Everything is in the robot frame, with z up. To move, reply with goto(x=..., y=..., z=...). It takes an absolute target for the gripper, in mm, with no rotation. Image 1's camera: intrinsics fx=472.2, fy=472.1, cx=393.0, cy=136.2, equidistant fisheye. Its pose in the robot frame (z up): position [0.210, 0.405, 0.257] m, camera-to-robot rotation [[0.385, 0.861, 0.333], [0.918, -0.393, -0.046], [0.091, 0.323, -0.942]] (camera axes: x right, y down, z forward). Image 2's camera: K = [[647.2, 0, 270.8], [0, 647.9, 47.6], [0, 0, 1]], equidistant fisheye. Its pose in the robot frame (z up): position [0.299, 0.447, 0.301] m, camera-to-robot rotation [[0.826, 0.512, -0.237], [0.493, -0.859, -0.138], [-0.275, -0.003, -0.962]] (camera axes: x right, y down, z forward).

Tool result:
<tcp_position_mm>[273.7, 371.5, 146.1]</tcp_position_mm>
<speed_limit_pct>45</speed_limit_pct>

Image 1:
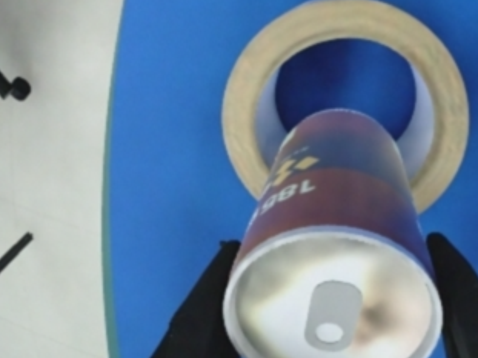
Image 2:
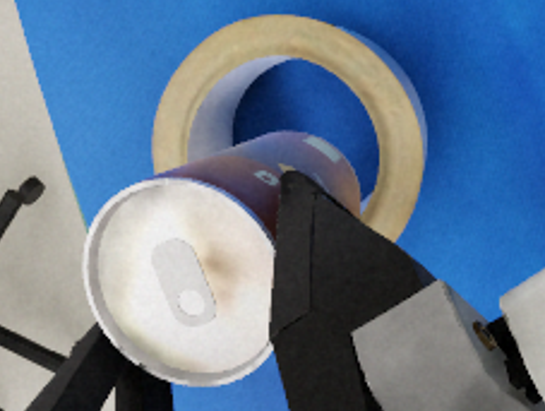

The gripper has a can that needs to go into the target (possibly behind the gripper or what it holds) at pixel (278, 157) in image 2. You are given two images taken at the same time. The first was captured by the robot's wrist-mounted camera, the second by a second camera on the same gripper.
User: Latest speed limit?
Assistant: 45%
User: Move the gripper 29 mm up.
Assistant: goto(x=273.7, y=371.5, z=175.1)
